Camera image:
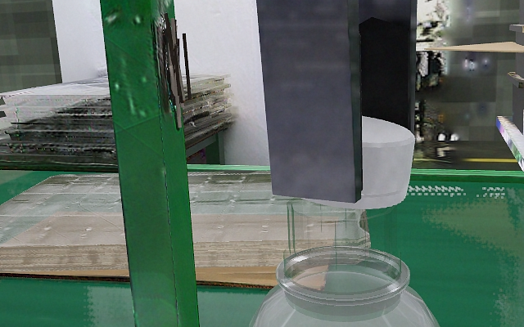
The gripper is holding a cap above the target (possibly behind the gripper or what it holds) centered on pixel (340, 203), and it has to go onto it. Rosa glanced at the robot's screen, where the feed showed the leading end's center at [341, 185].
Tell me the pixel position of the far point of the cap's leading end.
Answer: [341, 167]
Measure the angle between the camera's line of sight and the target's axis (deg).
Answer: 72
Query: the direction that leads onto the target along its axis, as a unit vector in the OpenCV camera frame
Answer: [0.05, 0.97, 0.23]
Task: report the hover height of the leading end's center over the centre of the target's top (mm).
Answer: 5.4
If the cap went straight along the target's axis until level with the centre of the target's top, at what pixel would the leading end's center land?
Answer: [341, 202]
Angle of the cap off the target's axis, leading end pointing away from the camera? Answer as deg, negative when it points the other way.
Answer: +3
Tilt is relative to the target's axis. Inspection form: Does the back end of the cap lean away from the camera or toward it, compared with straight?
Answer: The back end leans 3° toward the camera.
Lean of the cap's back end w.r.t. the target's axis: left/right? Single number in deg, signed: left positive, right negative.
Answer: -8
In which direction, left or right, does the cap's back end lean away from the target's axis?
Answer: Right
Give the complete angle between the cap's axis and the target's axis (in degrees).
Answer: 8
